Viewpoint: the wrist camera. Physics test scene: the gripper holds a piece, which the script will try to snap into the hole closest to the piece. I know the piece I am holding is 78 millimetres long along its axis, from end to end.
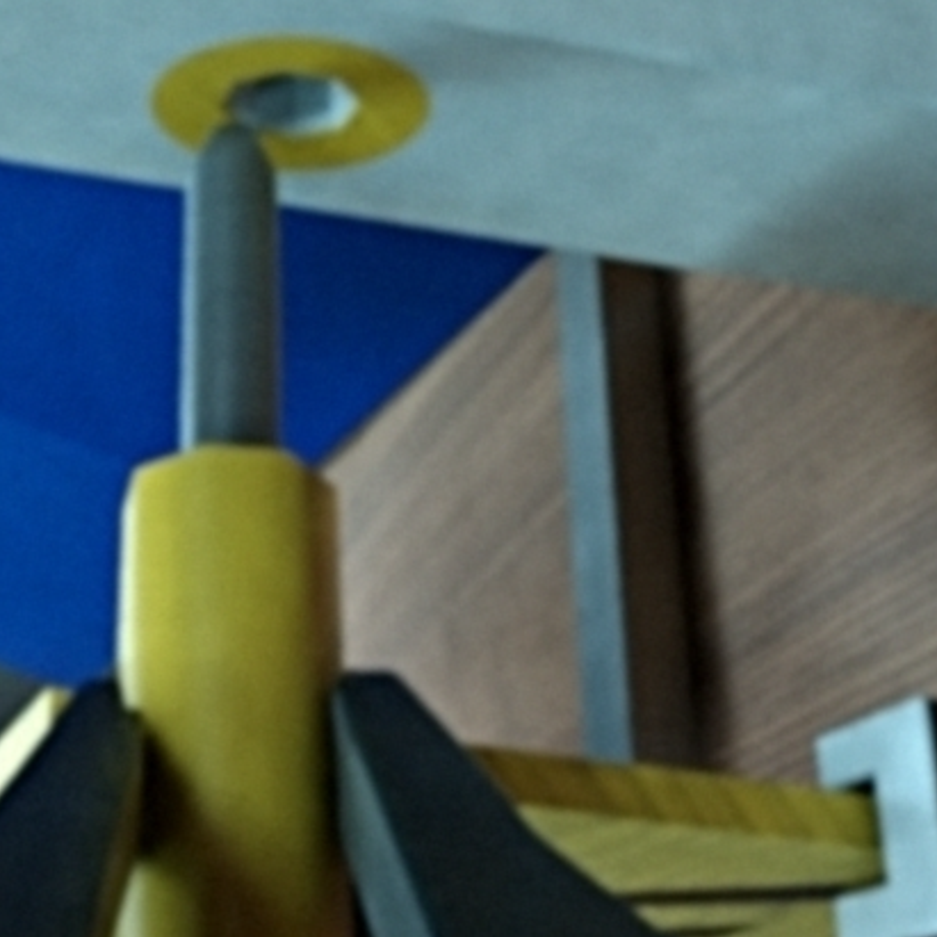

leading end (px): [232, 133]
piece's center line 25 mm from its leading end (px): [232, 373]
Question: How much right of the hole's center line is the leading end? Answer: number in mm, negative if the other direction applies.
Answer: -5.1
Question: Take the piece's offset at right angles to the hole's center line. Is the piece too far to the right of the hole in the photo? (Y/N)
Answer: N
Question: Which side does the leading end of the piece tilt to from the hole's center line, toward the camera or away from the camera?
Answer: away
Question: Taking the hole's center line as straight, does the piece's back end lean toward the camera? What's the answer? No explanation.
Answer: yes
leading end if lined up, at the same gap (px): [289, 144]
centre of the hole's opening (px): [289, 107]
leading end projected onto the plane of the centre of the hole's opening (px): [234, 96]
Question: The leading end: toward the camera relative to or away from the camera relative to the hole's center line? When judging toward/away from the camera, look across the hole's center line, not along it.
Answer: toward
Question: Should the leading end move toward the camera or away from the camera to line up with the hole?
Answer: away
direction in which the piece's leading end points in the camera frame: [0.01, -0.75, 0.66]
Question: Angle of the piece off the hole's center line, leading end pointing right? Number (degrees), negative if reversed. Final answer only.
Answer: -1
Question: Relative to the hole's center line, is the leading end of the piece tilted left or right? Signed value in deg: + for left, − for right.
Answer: 1
